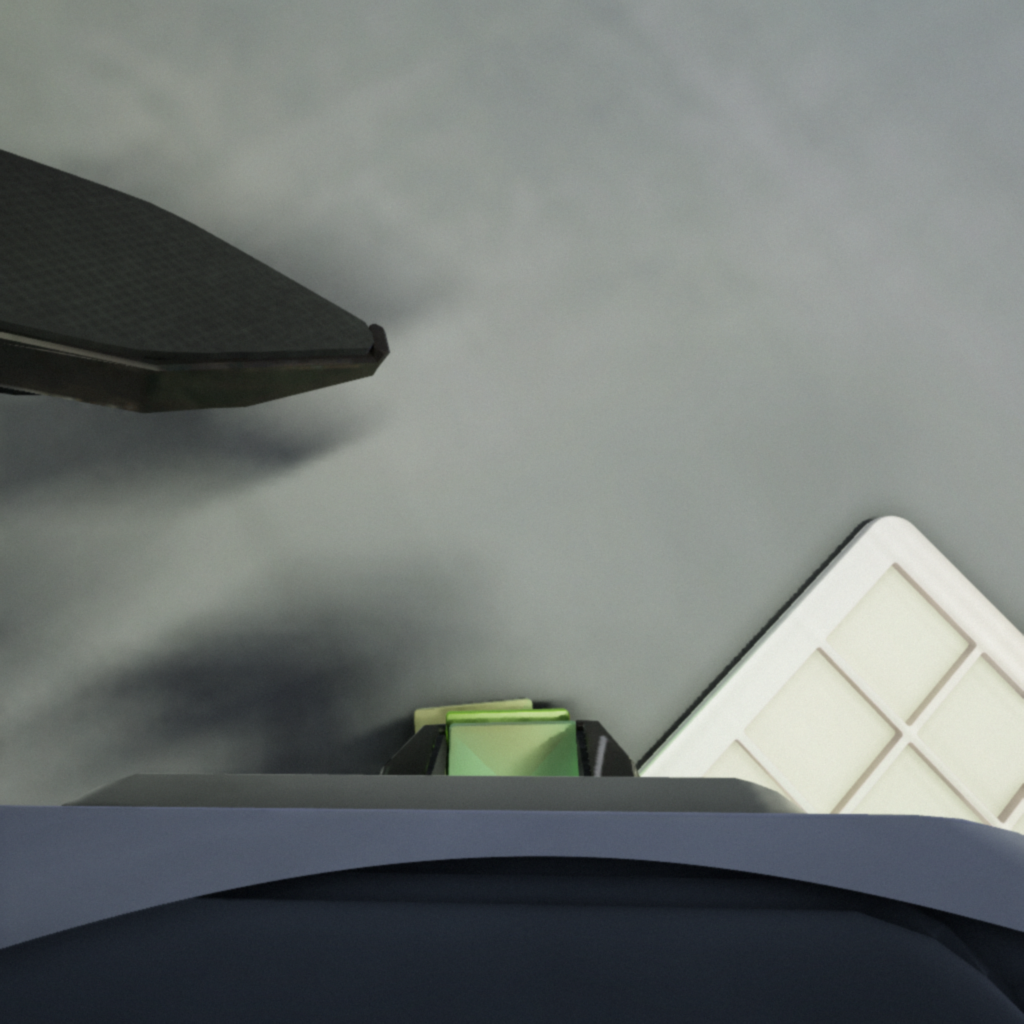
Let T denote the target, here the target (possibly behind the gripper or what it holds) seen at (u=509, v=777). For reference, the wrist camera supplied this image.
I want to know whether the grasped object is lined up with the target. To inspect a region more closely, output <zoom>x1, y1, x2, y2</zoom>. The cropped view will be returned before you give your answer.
<zoom>380, 620, 660, 900</zoom>
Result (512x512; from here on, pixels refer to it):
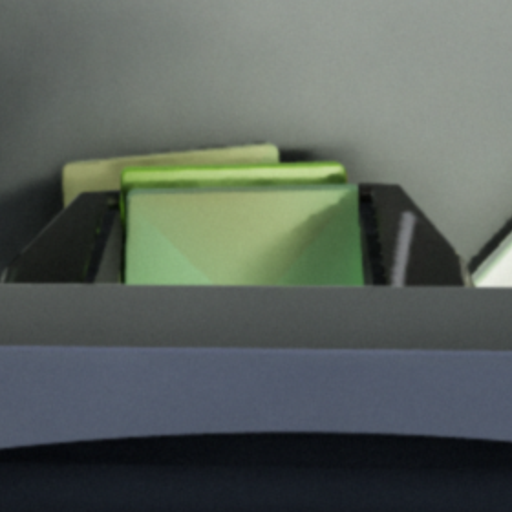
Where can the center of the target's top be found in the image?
(236, 287)
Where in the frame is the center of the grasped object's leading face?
(243, 306)
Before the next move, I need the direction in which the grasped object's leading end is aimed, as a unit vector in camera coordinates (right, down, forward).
[-0.14, 0.09, 0.99]
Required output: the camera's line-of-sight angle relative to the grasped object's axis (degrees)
20.0°
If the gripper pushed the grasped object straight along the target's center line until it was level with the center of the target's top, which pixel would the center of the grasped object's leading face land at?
(240, 300)
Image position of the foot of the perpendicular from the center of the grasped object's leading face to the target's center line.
(238, 292)
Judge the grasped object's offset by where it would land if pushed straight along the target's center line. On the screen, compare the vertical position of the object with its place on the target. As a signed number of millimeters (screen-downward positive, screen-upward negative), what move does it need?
-1.5 mm
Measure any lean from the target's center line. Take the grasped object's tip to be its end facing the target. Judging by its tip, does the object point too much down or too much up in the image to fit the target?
up
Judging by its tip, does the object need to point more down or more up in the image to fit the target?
down
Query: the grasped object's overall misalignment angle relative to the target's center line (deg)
6.2°
